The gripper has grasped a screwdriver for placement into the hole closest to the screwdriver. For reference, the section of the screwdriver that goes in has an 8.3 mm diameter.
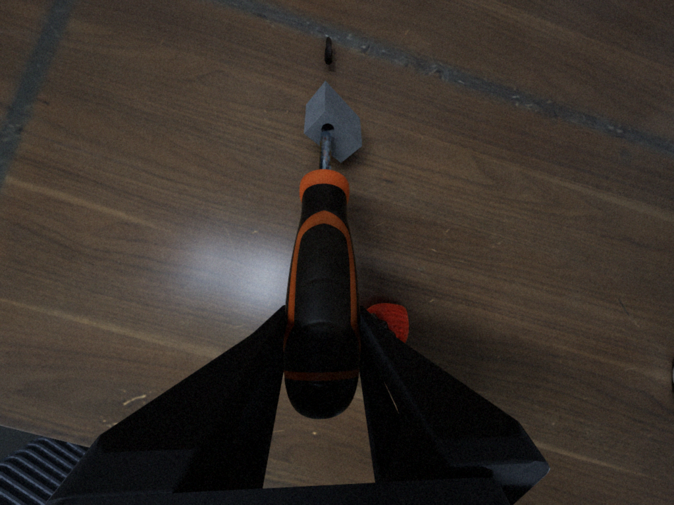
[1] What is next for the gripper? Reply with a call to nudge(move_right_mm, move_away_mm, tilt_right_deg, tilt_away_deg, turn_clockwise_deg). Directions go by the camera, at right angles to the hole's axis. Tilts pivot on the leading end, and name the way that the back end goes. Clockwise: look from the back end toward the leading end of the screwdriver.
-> nudge(1.5, -2.1, 0, 0, 0)
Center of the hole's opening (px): (327, 129)
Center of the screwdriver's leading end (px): (325, 136)
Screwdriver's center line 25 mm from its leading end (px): (325, 160)
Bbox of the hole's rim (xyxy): [321, 123, 334, 135]
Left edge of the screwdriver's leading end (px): (320, 135)
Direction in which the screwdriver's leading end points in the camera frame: [-0.01, -0.91, 0.41]
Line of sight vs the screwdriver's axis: 36°
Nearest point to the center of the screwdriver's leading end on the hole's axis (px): (327, 133)
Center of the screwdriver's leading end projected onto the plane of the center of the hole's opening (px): (325, 132)
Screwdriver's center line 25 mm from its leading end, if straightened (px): (325, 160)
